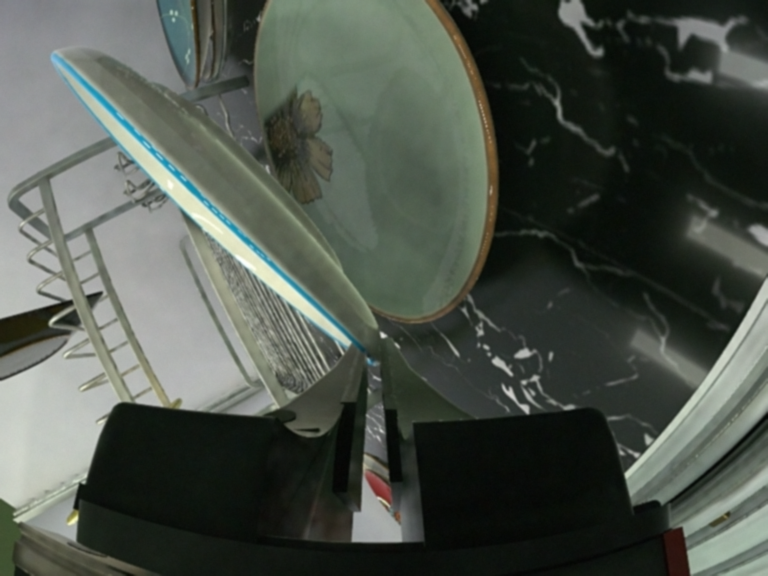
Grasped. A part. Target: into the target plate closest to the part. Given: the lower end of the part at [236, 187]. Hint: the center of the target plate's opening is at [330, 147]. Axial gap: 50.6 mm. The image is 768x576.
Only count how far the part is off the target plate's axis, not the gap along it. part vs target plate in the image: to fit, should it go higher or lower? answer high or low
high

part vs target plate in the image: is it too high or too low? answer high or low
low

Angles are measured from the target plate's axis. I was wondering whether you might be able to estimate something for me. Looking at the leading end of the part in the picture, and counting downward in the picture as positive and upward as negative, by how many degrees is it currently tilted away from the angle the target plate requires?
-25.2°

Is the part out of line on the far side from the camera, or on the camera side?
On the far side from the camera, 8 mm.

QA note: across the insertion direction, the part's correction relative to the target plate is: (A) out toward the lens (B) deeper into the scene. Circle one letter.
A

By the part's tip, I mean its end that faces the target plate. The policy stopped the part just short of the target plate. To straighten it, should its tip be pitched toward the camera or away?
Its tip should be pitched away from the camera.

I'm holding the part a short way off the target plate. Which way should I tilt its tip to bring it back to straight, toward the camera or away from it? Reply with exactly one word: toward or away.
away

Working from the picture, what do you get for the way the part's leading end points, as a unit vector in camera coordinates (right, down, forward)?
[0.61, -0.76, 0.21]

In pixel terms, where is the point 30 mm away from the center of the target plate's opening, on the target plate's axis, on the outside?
[277, 165]

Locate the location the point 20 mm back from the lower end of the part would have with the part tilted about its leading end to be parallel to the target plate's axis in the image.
[197, 203]

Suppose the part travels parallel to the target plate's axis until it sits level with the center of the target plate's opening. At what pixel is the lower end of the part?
[325, 155]

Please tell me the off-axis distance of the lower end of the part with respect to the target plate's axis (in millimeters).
9 mm
